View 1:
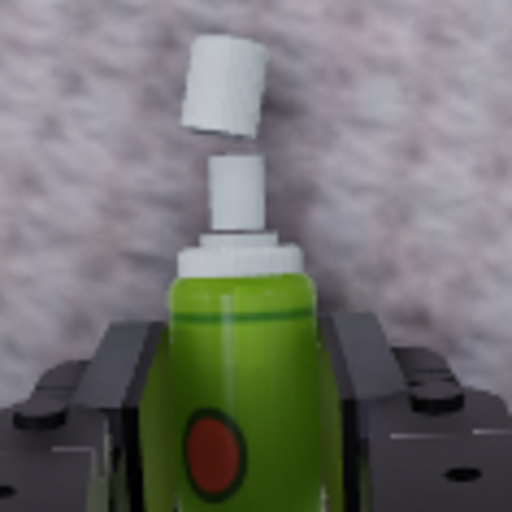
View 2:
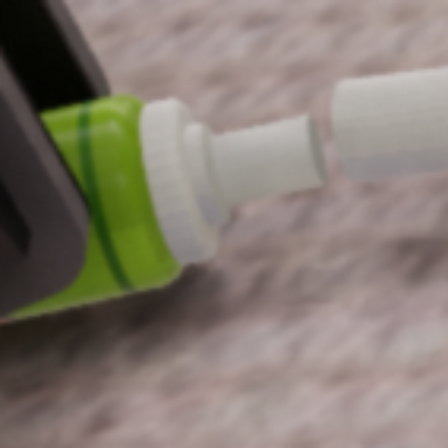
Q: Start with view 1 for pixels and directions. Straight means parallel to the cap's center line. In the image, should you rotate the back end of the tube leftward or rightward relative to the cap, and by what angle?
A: Leftward, 10.6°
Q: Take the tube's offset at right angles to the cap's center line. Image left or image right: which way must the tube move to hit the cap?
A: Image left
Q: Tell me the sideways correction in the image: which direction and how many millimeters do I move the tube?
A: Left, 2.6 mm
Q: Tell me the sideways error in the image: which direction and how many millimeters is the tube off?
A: Right, 2.6 mm
